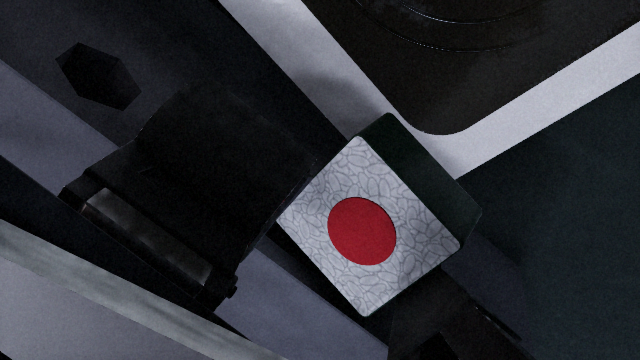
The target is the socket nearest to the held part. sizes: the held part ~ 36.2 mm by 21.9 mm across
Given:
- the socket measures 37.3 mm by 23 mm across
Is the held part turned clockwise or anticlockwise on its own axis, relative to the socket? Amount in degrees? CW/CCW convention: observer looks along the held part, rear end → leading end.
20° clockwise

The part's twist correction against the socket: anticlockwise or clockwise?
The twist correction is anticlockwise.

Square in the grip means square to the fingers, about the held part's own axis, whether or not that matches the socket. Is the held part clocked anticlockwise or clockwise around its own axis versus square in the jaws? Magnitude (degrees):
14° clockwise

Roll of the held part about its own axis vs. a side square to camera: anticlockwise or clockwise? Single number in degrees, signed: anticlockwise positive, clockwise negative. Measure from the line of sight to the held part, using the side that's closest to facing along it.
3

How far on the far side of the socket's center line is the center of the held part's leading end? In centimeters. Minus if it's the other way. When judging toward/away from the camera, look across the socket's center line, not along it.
-0.28

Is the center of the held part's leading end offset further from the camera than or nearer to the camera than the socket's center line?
nearer

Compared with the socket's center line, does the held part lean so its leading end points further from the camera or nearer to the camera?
further

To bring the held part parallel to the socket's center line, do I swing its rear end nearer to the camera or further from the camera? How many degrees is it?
3° further

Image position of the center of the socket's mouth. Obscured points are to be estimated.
[318, 243]

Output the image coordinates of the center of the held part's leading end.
[334, 251]

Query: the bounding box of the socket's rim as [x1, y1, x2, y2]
[257, 182, 369, 308]

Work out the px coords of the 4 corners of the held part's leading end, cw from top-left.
[271, 218], [308, 190], [391, 282], [364, 320]

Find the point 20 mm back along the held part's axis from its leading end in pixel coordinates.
[380, 211]

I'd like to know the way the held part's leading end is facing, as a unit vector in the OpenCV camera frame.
[-0.59, 0.59, 0.56]

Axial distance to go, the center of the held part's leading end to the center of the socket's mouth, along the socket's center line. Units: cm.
0.47 cm

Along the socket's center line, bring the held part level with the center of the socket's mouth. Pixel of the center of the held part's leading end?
[323, 260]
